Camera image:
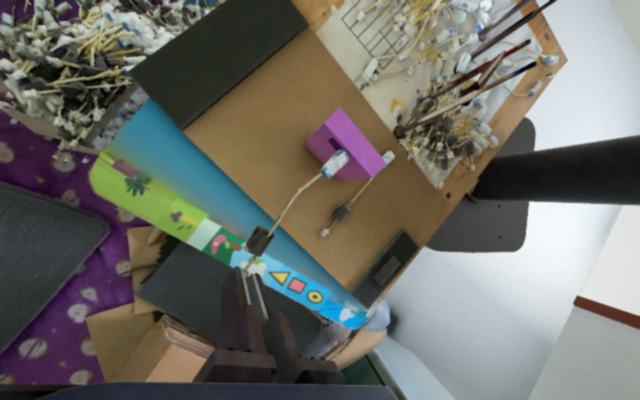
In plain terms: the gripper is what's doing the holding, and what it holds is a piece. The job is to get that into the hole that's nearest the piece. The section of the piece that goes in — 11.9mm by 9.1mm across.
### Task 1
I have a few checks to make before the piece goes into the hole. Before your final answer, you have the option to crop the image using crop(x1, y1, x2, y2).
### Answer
crop(310, 110, 410, 210)
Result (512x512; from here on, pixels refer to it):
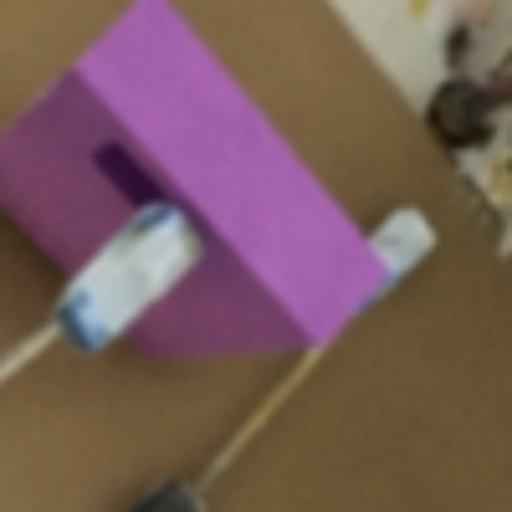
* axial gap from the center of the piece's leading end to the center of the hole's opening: 2.0 mm
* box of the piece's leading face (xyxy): [145, 199, 208, 249]
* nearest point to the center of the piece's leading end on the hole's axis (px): (126, 190)
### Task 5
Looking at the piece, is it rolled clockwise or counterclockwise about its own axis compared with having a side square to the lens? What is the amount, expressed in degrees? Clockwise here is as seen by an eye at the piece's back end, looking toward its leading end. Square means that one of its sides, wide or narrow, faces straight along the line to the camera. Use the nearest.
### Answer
Can't tell exactly from this view: probably between 40° clockwise and 3° clockwise. A closer look or another angle would help.
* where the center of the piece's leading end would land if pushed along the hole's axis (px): (183, 217)
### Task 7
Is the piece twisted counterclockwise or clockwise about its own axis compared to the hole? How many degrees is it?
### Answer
Hard to tell from this view: probably between 16° clockwise and 20° counterclockwise. I'd look again from closer, or from another side.
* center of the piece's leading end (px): (176, 225)
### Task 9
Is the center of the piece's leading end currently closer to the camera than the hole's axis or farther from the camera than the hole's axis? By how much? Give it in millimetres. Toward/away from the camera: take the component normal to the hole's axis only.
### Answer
Can't tell exactly from this view: probably between 12.0 mm closer and 2.0 mm closer. A closer look or another angle would help.
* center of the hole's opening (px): (133, 183)
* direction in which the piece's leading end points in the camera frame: [0.66, -0.74, 0.16]
